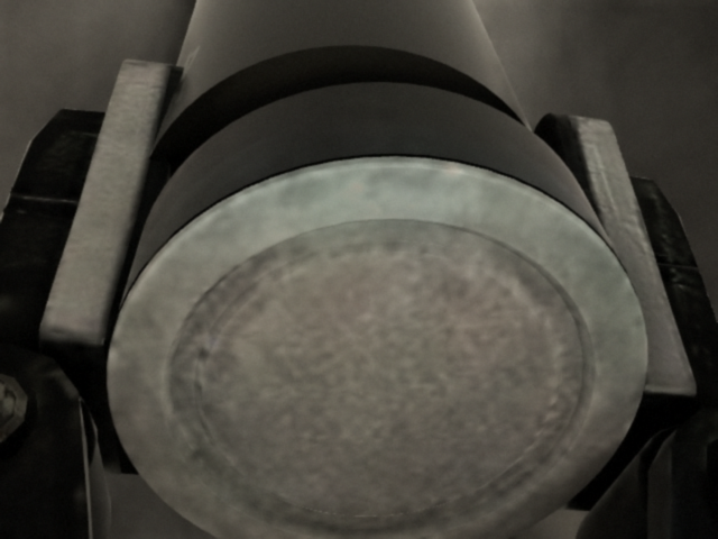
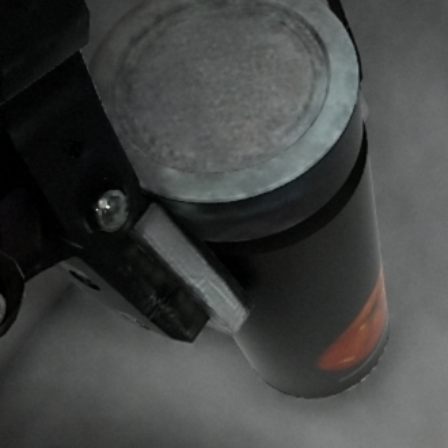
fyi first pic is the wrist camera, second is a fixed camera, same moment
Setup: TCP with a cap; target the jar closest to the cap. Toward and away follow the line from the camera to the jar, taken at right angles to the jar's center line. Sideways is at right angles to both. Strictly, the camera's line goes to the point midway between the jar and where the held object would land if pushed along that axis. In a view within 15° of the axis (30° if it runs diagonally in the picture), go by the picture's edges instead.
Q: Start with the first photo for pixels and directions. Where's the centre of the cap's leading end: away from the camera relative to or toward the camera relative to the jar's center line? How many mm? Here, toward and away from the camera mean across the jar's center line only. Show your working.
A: The first photo: leading end at [370, 301], jar at [347, 247]
The second photo: leading end at [237, 128], jar at [250, 149]
Let g be the gap along the axis, d the offset away from the first photo's camera, and s the offset to the right in the first photo
s ≈ 1.7 mm
In the first photo it looks 4.8 mm out along the axis: 0.57 g + 0.82 d - 0.02 s = 4.8
In the second photo it looks -0.9 mm across the axis (right is positive): -0.81 d - 0.58 s = -0.9
Solving: g = 8.6 mm, d = -0.1 mm
So: 0.1 mm toward

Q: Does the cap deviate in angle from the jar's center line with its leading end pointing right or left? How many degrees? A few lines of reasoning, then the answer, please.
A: Leading end at [370, 301]
10 mm back along its center line: [378, 378]
If it were straight, that would be at [377, 381]
The difference has a component of 1.0 px right
At about 12.86 px/mm, that's 1.0 / 12.86 = 0.1 mm
Its back end leans asin(0.1 / 10) = 1° that way, so its leading end points left
So: 1° left

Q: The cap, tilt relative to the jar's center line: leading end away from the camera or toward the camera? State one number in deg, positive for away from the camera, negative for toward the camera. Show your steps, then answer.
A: If it were straight, the cap would be seen about 39° from end-on
It's seen about 37° from end-on
Its back end leans 39 - 37 = 2° toward the camera, so its leading end points away from the camera
So: +2
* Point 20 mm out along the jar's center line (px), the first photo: [356, 397]
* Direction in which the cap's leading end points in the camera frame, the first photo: [-0.05, -0.57, 0.82]
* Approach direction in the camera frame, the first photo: [-0.05, -0.59, 0.80]
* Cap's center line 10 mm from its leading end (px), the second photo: [223, 90]
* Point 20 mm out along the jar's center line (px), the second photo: [223, 74]
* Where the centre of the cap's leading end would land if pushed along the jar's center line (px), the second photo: [248, 158]
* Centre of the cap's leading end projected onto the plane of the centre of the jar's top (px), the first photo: [364, 245]
